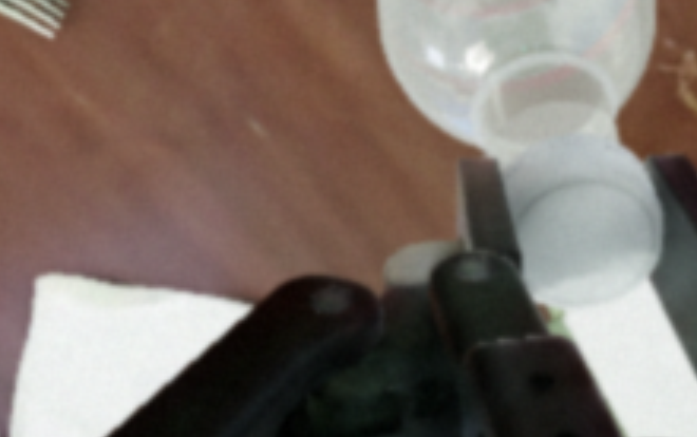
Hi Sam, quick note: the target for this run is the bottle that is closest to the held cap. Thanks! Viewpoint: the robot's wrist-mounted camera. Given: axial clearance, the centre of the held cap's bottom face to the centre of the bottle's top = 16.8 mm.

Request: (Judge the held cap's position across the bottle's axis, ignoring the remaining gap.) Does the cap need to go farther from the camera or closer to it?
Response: Farther from the camera, by 2 mm.
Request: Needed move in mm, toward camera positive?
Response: -2 mm
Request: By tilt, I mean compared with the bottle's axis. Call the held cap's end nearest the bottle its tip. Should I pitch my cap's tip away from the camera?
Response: No.
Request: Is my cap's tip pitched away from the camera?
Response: Yes.
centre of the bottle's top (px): [554, 150]
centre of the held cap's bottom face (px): [571, 206]
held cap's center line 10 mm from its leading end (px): [581, 238]
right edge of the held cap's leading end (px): [651, 184]
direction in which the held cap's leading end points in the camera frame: [-0.05, -0.39, 0.92]
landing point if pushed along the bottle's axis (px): [553, 142]
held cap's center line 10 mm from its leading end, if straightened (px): [583, 249]
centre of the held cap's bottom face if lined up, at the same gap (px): [572, 214]
